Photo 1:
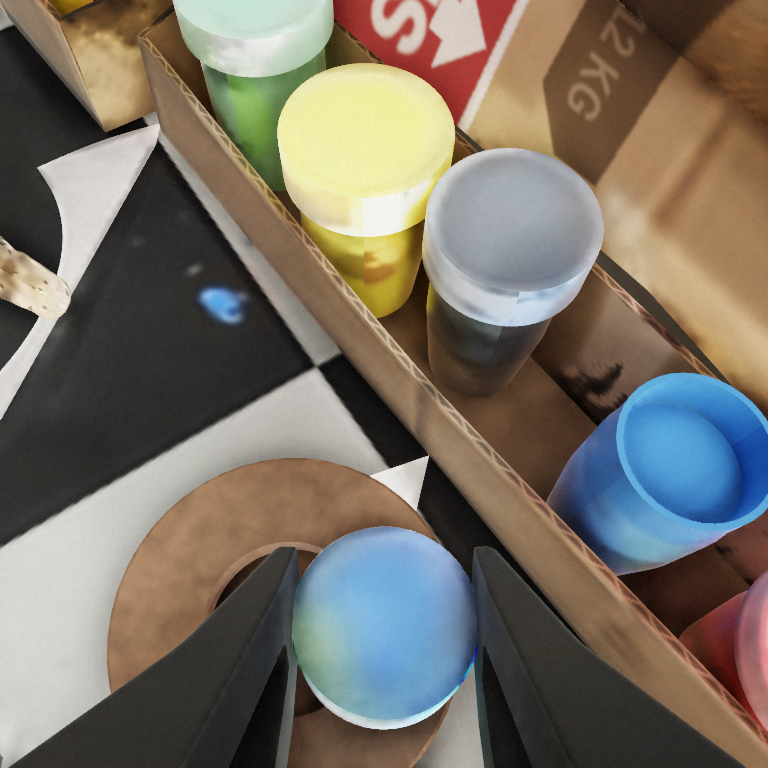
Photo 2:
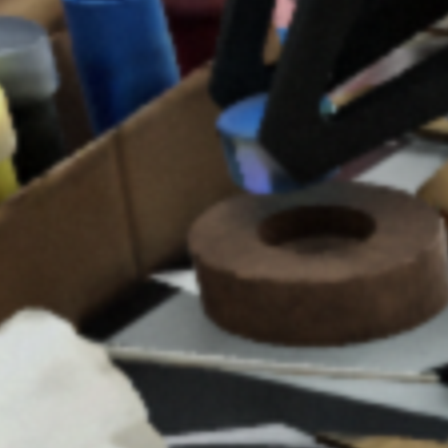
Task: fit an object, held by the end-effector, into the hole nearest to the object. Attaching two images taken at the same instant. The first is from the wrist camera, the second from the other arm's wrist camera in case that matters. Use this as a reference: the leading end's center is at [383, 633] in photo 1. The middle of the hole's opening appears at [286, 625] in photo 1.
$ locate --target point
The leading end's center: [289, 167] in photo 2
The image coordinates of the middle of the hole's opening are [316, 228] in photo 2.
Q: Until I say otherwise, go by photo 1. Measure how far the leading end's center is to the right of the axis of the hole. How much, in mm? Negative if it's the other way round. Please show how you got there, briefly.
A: Leading end at [383, 633], hole at [286, 625]
Gap along the axis ≈ 8.1 mm
Pushed straight in, it lands at [382, 637]
Its miss has a component of 96.4 px to the right
Scale that way ≈ 5.76 px/mm
Offset = 96.4 / 5.76 = 16.7 mm
Final answer: +16.7

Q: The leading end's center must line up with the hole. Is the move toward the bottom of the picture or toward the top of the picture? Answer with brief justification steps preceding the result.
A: Leading end at [383, 633], hole at [286, 625]
Gap along the axis ≈ 8.1 mm
Pushed straight in, it lands at [382, 637]
Its miss has a component of 11.4 px toward the bottom of the picture
Scale that way ≈ 6.05 px/mm
Offset = 11.4 / 6.05 = 1.9 mm
Final answer: Up

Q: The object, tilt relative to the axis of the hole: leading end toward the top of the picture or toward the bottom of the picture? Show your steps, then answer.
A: Leading end at [383, 633]
10 mm back along its center line: [385, 619]
If it were straight, that would be at [385, 626]
The difference has a component of 7.2 px toward the top of the picture
At about 6.92 px/mm, that's 7.2 / 6.92 = 1.0 mm
Its rear end leans asin(1.0 / 10) = 6° that way, so its leading end points toward the bottom of the picture
Final answer: Down

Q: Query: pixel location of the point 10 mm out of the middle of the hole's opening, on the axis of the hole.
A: [280, 619]

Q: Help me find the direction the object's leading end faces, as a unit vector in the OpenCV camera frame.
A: [-0.03, 0.50, 0.87]

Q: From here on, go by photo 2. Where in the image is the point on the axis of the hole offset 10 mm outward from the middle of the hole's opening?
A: [308, 183]

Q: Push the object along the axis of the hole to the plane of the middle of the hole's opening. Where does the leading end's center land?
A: [296, 203]

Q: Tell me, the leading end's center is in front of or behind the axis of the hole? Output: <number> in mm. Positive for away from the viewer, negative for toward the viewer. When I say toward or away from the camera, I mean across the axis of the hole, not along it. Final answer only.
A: +16.4

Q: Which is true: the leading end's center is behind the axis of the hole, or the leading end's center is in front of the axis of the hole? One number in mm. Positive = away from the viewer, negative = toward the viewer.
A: +16.4

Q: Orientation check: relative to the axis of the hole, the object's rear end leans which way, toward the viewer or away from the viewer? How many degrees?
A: Toward, 2 degrees

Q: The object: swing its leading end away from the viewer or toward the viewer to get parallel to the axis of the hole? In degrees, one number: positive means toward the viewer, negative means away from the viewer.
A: +2
